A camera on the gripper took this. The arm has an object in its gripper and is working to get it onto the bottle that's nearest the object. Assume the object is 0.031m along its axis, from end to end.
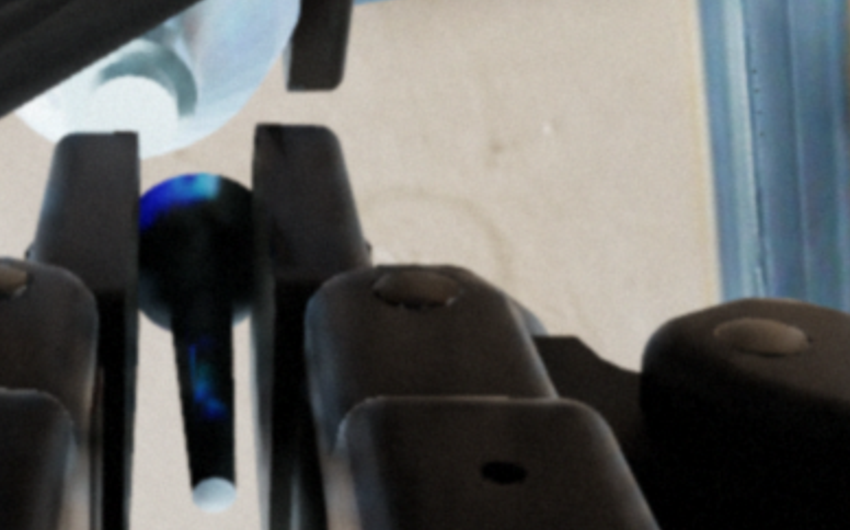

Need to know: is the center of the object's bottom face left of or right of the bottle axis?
right

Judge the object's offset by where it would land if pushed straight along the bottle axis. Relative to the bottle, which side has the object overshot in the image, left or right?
Right

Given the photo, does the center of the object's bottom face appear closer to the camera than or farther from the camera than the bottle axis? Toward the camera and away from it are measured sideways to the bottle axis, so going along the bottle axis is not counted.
closer

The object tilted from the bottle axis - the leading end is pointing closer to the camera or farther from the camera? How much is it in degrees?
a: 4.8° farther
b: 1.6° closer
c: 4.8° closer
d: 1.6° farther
c
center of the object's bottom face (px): [196, 241]
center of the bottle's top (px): [130, 119]
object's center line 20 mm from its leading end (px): [208, 396]
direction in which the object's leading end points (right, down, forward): [-0.04, -0.47, 0.88]
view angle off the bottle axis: 25.7°
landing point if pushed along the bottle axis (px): [186, 99]
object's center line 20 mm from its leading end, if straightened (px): [205, 377]
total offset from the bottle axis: 5.7 mm
